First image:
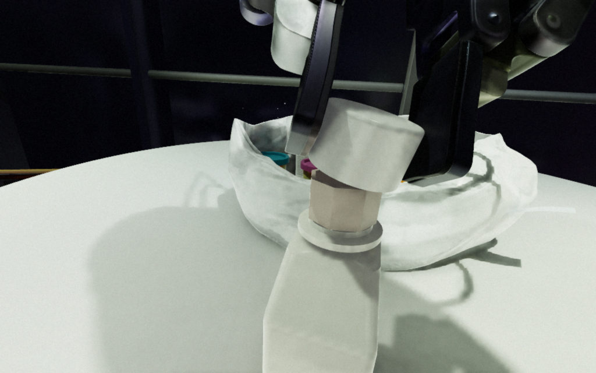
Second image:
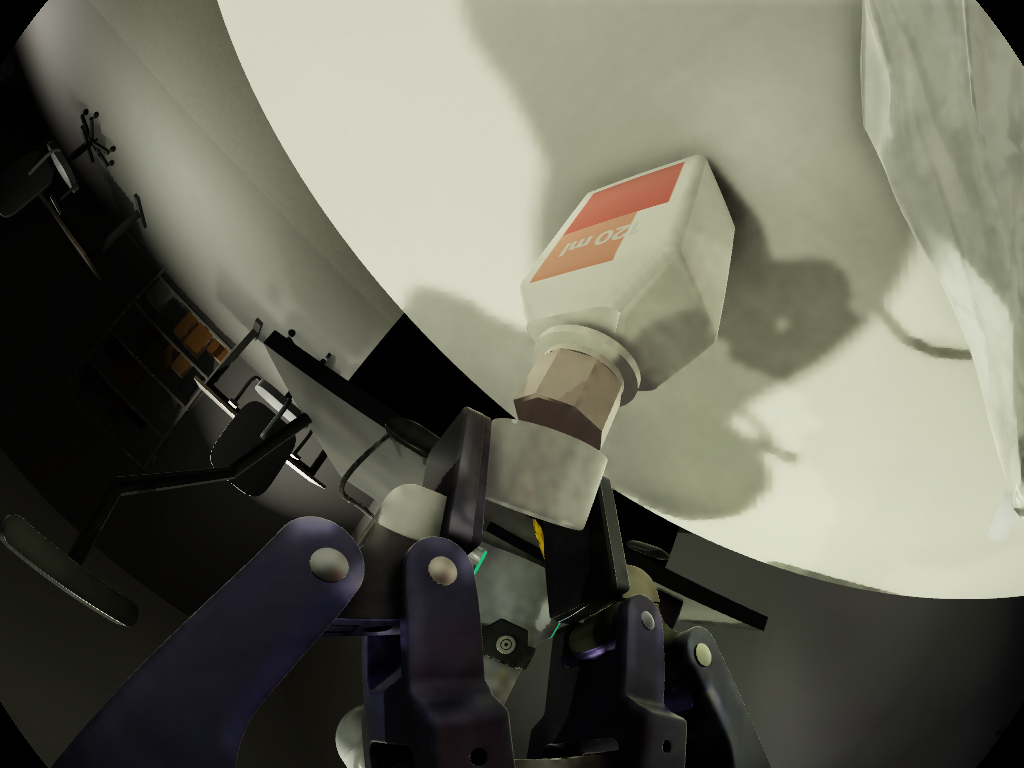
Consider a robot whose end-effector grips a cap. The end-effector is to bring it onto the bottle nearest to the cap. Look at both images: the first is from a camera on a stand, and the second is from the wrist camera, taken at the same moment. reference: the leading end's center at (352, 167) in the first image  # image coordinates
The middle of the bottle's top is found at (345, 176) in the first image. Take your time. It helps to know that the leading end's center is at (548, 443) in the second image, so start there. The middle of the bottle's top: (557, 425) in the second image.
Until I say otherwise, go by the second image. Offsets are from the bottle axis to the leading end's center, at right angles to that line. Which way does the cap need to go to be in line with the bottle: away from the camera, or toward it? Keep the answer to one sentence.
It needs to go toward the camera.

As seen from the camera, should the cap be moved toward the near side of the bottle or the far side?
near

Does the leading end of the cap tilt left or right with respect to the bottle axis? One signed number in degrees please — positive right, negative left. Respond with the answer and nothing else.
-7

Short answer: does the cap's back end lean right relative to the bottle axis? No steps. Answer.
Yes

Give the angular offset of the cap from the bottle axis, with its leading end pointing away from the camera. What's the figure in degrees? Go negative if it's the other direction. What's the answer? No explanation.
-12

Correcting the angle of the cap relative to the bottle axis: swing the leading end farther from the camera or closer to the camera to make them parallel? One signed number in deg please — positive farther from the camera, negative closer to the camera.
12
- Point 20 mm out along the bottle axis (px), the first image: (353, 115)
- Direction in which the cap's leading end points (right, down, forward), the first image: [-0.26, 0.85, 0.45]
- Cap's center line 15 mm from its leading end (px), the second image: (528, 500)
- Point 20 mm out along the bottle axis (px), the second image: (521, 495)
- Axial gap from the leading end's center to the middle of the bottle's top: 4 mm
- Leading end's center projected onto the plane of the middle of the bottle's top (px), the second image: (555, 430)
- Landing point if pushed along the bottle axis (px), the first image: (351, 178)

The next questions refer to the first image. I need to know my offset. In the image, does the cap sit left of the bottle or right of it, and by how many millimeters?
Right of it, 2 mm

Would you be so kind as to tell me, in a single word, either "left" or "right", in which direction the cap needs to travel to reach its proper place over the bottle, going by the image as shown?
left
